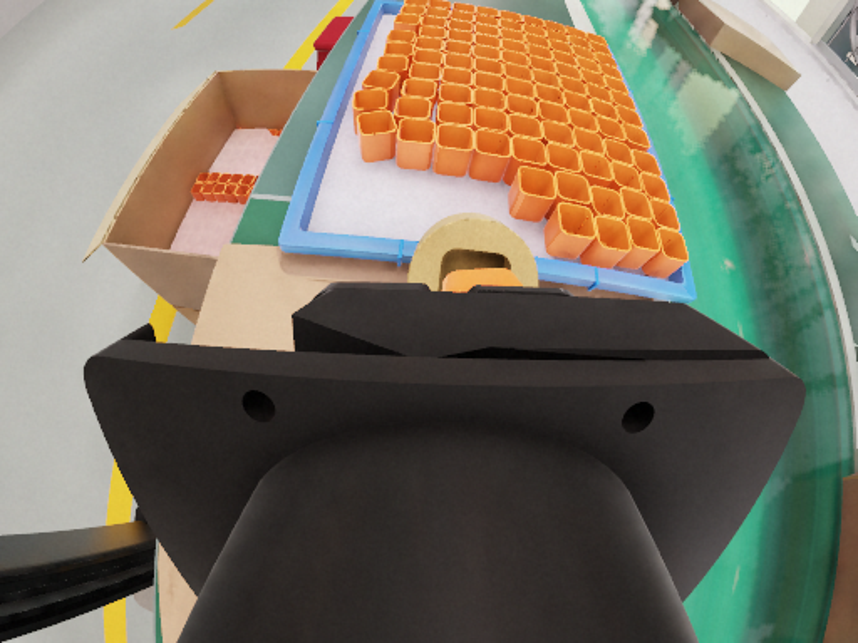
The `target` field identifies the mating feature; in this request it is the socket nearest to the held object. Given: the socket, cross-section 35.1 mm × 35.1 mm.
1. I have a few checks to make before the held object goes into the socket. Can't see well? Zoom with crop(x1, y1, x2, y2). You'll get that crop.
crop(410, 210, 580, 380)
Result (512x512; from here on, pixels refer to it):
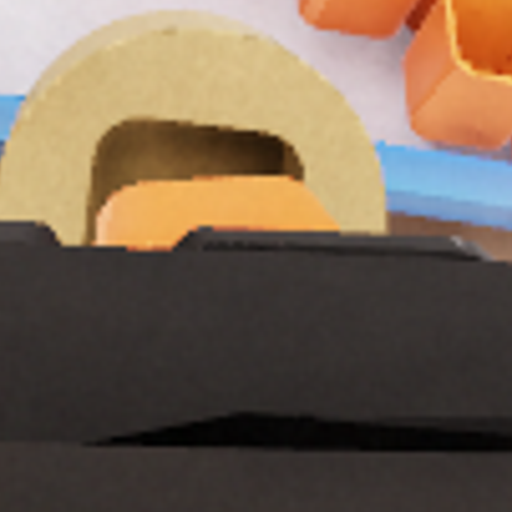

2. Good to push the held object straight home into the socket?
No. Turn the held object 11 degrees clockwise, as seen from its rear end. Then push it straight in.

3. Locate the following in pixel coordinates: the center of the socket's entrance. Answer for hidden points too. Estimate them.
(191, 227)

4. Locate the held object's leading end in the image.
(211, 283)

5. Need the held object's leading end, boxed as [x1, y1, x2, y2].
[93, 170, 321, 391]

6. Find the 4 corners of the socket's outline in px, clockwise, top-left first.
(97, 111), (311, 137), (277, 335), (74, 313)

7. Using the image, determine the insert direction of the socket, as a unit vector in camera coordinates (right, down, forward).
[0.03, -0.36, 0.93]

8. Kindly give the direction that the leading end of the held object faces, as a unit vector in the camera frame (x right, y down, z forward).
[0.05, -0.34, 0.94]

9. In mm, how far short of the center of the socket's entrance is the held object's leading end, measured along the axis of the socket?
Hard to tell from this far: probably 14 to 35 mm. A closer look would help.
